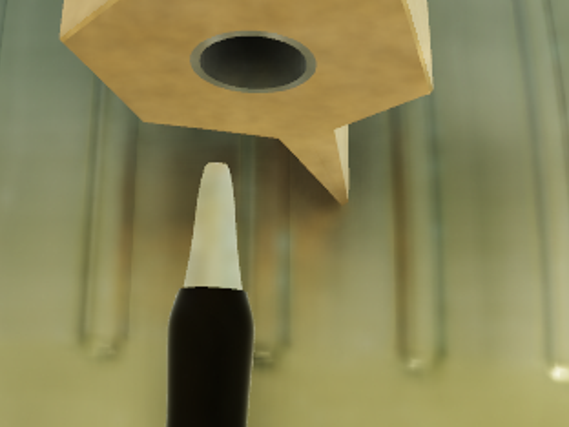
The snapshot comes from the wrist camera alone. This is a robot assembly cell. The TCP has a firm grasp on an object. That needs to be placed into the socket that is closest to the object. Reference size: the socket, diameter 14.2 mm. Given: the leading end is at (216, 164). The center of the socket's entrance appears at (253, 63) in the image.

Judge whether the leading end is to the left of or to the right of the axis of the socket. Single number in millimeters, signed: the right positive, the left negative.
-4.2
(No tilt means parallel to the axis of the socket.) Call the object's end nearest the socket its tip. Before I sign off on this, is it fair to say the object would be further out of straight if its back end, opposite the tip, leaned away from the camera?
Yes
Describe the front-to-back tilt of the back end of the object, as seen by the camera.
Leaning away from the camera
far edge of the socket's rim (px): (251, 88)
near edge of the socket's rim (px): (254, 35)
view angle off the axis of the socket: 60°
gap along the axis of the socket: 15.2 mm
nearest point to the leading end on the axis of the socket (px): (250, 167)
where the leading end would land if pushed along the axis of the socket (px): (221, 60)
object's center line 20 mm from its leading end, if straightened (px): (208, 318)
